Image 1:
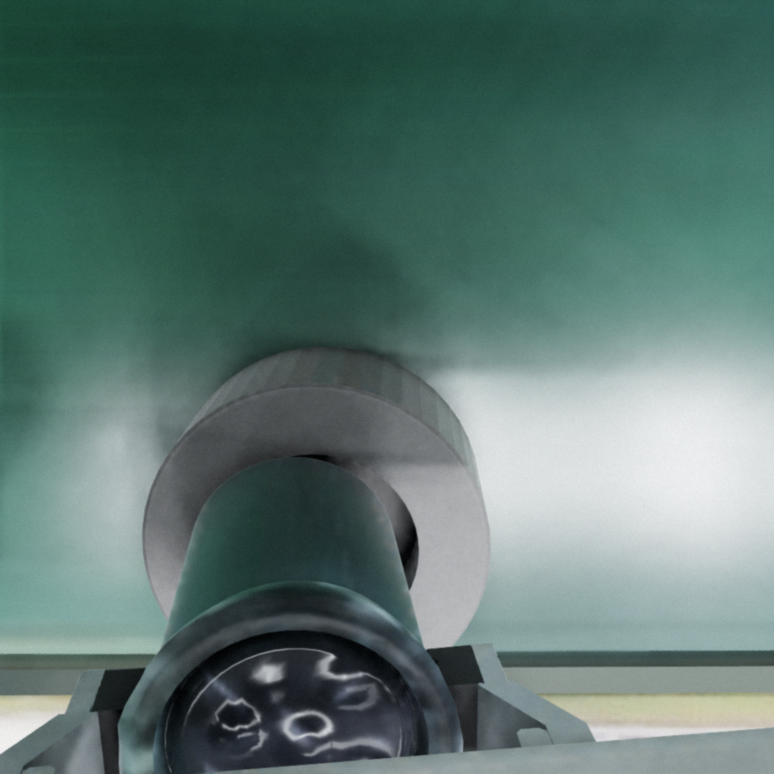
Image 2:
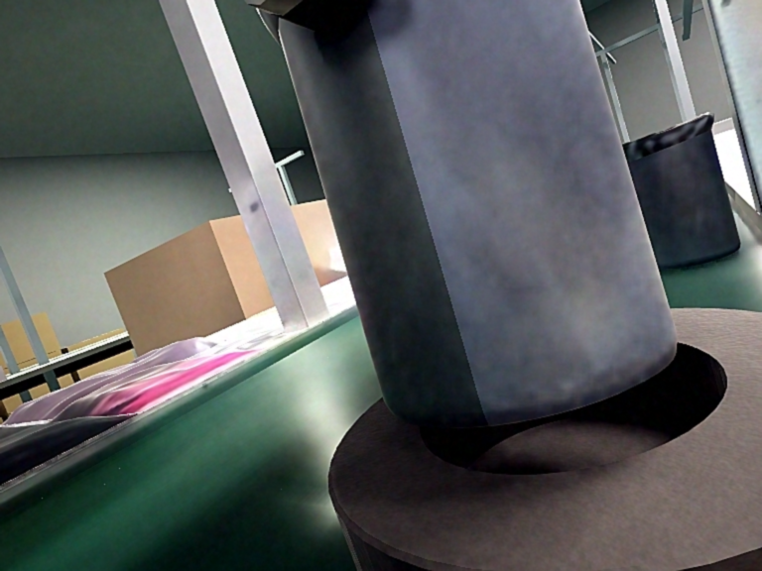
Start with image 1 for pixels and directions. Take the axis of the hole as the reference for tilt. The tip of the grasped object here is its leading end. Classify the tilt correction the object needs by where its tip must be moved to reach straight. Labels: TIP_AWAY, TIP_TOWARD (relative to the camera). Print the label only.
TIP_TOWARD

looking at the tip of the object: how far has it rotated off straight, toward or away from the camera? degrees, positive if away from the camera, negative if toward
+3°

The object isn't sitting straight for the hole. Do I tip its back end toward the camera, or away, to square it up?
Away

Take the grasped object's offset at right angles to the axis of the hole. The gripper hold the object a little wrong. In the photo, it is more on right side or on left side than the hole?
Left side

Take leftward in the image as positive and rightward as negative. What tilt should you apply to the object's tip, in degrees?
-6°

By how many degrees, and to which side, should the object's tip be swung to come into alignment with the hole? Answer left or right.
6 degrees, right

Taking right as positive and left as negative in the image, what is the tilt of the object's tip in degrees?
-6°

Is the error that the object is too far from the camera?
No

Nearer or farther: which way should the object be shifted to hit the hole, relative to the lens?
Farther
